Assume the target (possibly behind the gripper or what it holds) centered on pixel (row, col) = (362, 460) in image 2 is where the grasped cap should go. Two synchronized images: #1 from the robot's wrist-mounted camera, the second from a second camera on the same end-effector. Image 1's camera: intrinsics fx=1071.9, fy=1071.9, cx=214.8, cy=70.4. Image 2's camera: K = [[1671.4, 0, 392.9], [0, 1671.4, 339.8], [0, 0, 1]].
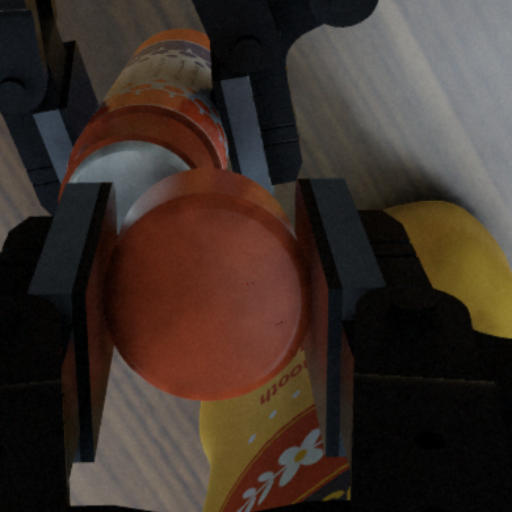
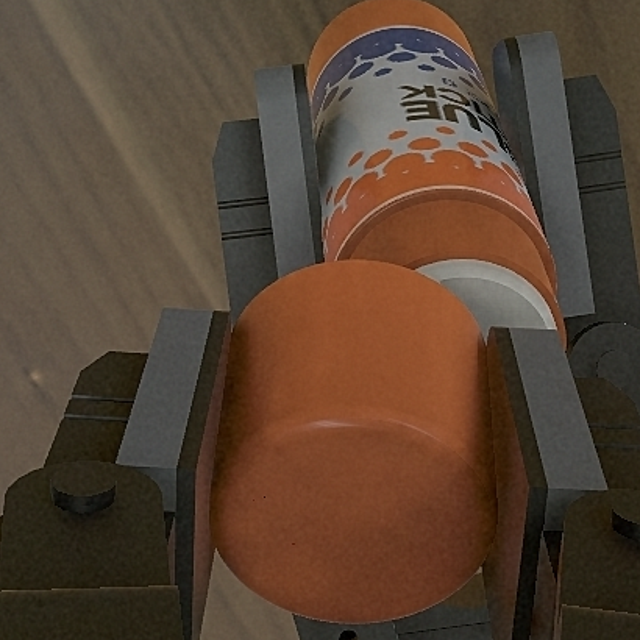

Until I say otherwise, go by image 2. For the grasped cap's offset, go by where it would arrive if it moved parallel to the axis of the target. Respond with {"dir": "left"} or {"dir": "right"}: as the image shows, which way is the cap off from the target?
{"dir": "left"}
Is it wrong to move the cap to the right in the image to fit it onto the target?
No
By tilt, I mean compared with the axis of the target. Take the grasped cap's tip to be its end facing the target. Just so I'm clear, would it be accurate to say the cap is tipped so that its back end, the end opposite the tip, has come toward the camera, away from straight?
No
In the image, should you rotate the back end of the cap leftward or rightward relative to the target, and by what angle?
Rightward, 7°
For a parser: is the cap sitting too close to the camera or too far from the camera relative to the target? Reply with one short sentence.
It is too close to the camera.
